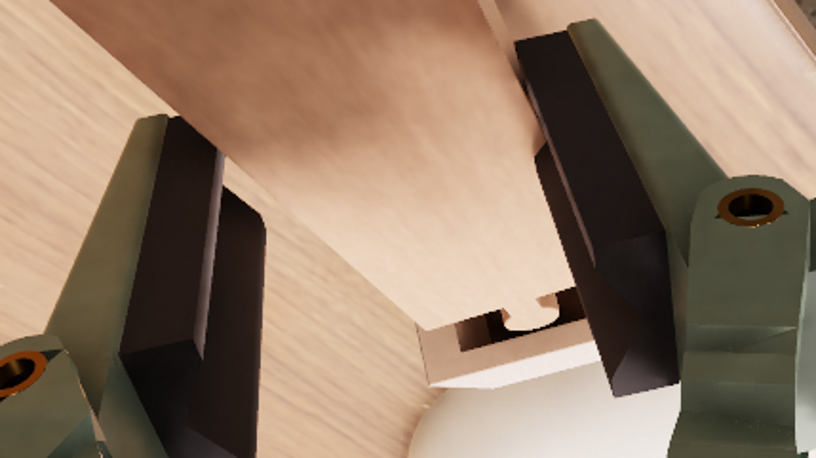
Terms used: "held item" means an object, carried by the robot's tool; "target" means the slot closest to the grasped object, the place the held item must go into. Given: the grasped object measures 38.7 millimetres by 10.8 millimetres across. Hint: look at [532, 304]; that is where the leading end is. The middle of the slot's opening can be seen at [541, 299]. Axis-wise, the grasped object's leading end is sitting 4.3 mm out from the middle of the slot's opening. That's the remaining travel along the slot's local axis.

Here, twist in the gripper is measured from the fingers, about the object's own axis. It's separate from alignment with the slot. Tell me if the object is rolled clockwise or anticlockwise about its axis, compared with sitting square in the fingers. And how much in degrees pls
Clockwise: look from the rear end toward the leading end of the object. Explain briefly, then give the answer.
Across its leading end, its midline runs from [515, 309] to [550, 299]
Square in the fingers, that would run from [515, 309] to [550, 299]
So it's rolled about 0°
Final answer: 0°

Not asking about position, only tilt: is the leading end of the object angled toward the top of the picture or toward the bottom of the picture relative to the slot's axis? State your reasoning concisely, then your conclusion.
Leading end at [532, 304]
50 mm back along its center line: [464, 215]
If it were straight, that would be at [446, 279]
The difference has a component of 66.4 px toward the top of the picture
At about 5.96 px/mm, that's 66.4 / 5.96 = 11.1 mm
Its rear end leans asin(11.1 / 50) = 13° that way, so its leading end points toward the bottom of the picture
Final answer: Down

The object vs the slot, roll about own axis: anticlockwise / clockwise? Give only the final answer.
Anticlockwise

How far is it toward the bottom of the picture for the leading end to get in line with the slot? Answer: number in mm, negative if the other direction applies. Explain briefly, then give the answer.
Leading end at [532, 304], slot at [541, 299]
Gap along the axis ≈ 4.3 mm
Pushed straight in, it lands at [538, 306]
Its miss has a component of 7.4 px toward the bottom of the picture
Scale that way ≈ 4.7 px/mm
Offset = 7.4 / 4.7 = 1.6 mm
Final answer: -1.6

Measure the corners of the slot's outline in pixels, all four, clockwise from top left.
[448, 295], [625, 243], [641, 303], [460, 352]

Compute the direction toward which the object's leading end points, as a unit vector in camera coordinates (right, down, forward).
[0.26, 0.37, 0.89]
